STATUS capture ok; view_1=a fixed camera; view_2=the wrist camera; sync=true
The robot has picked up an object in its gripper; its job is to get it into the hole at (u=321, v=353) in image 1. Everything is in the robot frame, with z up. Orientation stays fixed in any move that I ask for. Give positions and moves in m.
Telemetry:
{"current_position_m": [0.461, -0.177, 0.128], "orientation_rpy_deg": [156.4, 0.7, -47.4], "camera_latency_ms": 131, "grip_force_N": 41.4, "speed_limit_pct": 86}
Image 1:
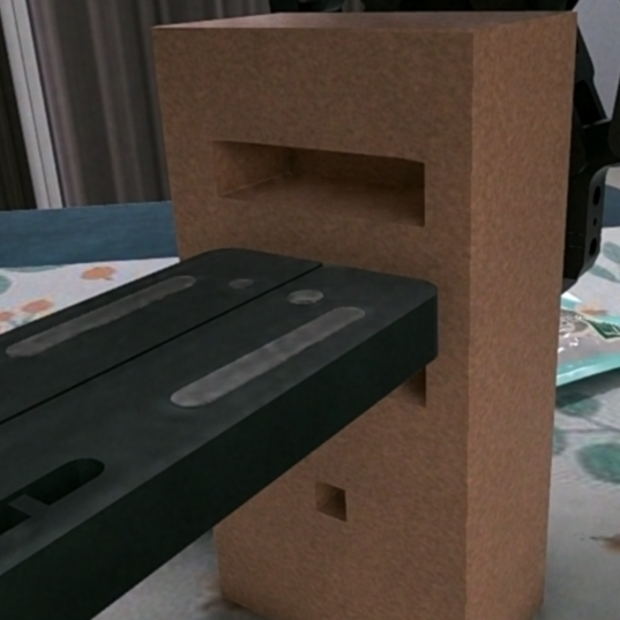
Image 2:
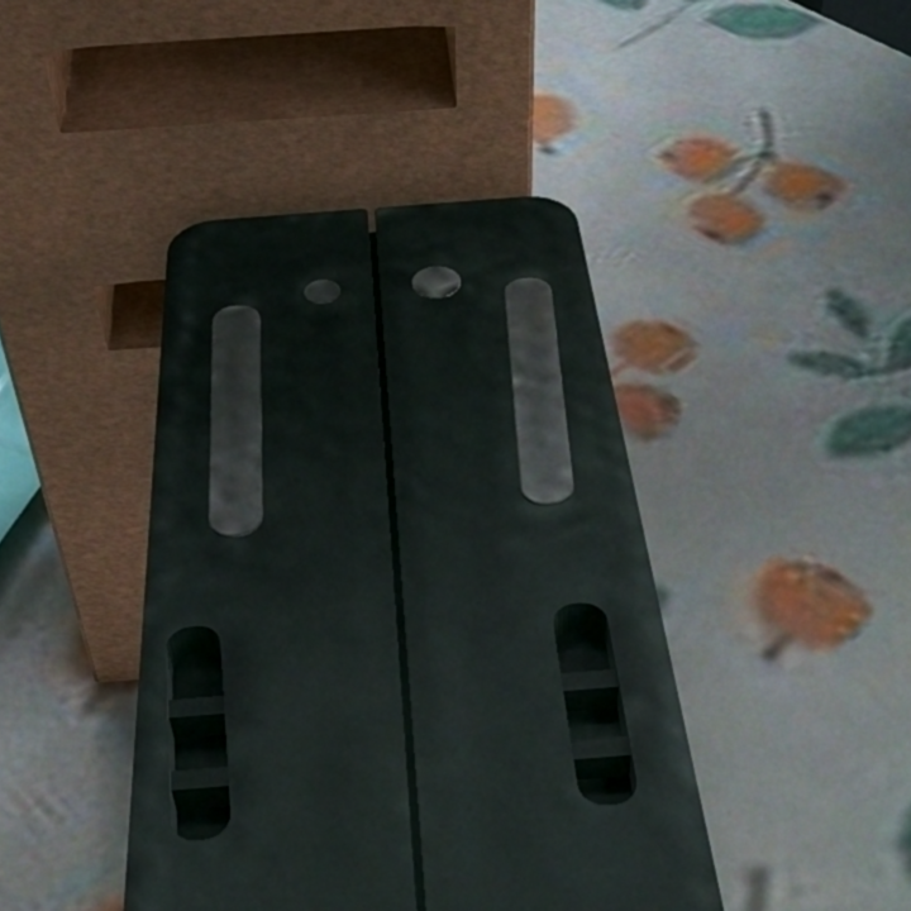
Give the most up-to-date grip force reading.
41.4 N

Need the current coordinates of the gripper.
[0.461, -0.177, 0.128]

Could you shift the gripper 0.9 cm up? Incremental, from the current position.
[0.000, 0.000, 0.009]
